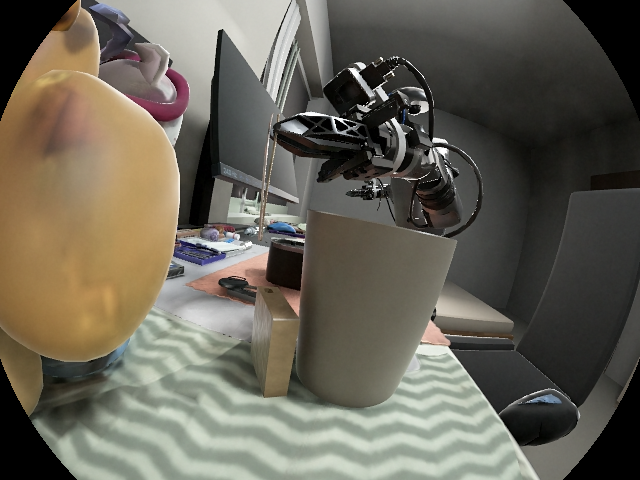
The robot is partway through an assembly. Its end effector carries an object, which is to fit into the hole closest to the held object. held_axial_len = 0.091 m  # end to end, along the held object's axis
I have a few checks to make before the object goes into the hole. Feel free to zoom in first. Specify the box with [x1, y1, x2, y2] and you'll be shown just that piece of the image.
[190, 170, 330, 310]
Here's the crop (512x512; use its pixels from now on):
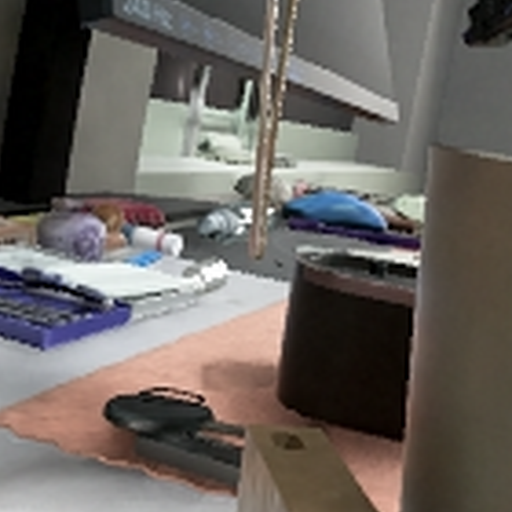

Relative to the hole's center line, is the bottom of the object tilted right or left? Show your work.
Bottom at [256, 259]
30 mm back along its center line: [272, 85]
If it were straight, that would be at [287, 79]
The difference has a component of 15.7 px left
At about 5.93 px/mm, that's 15.7 / 5.93 = 2.6 mm
Its top leans asin(2.6 / 30) = 5° that way, so its bottom points right
=> Right

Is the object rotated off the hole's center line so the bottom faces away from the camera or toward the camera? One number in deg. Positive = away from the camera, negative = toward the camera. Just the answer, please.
-14

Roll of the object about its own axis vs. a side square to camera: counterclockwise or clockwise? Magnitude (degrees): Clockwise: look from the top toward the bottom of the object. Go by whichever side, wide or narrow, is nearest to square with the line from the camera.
Can't tell exactly from this view: probably between 18 deg clockwise and 28 deg counterclockwise. I'd look again from closer, or from another side.

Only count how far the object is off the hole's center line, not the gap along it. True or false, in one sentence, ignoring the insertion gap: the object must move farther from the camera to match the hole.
False, it must not move farther from the camera.

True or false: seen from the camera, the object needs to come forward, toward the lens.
True

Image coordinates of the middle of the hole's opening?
[286, 440]

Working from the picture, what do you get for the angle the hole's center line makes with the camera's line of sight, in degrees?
69 deg

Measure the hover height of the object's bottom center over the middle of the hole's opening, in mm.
28.6 mm

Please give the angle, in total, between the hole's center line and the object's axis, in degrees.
15 deg
